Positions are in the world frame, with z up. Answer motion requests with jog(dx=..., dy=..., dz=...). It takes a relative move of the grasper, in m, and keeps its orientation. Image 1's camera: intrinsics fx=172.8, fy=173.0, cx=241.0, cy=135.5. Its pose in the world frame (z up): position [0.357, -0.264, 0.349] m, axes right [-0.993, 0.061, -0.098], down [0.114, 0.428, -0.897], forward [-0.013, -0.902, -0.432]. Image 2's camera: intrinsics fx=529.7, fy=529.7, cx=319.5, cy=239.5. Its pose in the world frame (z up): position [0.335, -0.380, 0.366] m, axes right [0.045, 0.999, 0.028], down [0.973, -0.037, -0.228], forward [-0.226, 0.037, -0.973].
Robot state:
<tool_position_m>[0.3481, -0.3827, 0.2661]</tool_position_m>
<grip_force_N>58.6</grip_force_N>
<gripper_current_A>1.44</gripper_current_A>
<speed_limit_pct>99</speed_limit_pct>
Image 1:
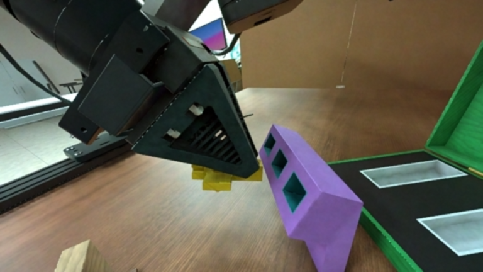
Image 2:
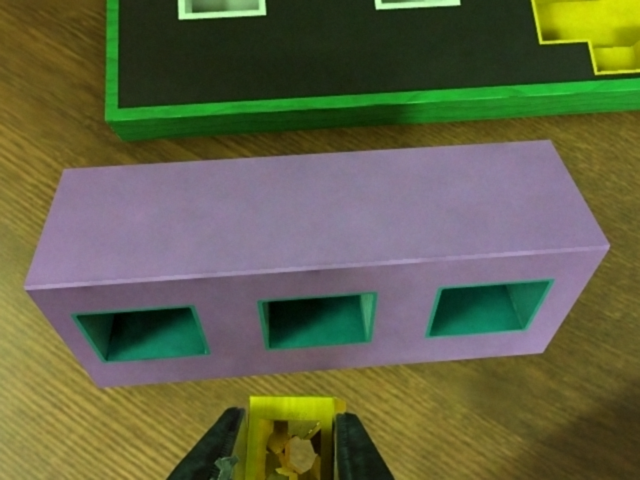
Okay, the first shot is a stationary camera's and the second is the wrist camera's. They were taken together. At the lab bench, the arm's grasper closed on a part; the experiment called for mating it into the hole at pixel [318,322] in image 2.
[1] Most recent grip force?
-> 58.6 N
